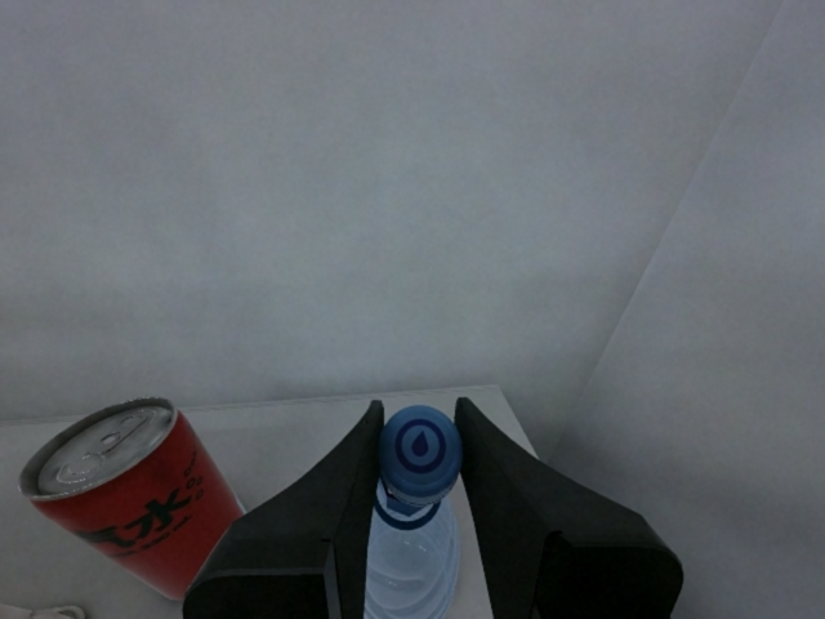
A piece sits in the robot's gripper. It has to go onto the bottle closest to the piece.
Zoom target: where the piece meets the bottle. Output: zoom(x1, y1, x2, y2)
zoom(310, 350, 480, 520)
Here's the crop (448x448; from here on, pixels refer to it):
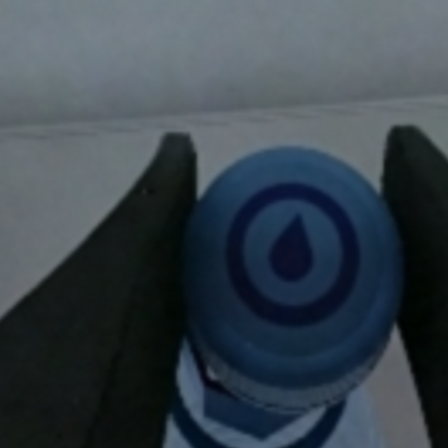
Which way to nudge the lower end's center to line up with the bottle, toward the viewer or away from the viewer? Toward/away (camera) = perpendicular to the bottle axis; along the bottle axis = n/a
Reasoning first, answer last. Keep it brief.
Lower end at (289, 282), bottle at (258, 319)
Gap along the axis ≈ 16.2 mm
Pushed straight on, it lands at (285, 340)
Its miss has a component of 18.8 px toward the viewer
Scale that way ≈ 6.52 px/mm
Offset = 18.8 / 6.52 = 2.9 mm
So: Away
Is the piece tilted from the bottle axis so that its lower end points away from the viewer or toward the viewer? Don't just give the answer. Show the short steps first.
Lower end at (289, 282)
10 mm back along its center line: (291, 258)
If it were straight, that would be at (292, 241)
The difference has a component of 15.8 px toward the viewer
At about 6.83 px/mm, that's 15.8 / 6.83 = 2.3 mm
Its upper end leans asin(2.3 / 10) = 13° that way, so its lower end points away from the viewer
So: Away
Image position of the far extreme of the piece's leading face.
(293, 178)
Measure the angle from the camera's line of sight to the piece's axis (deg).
17°
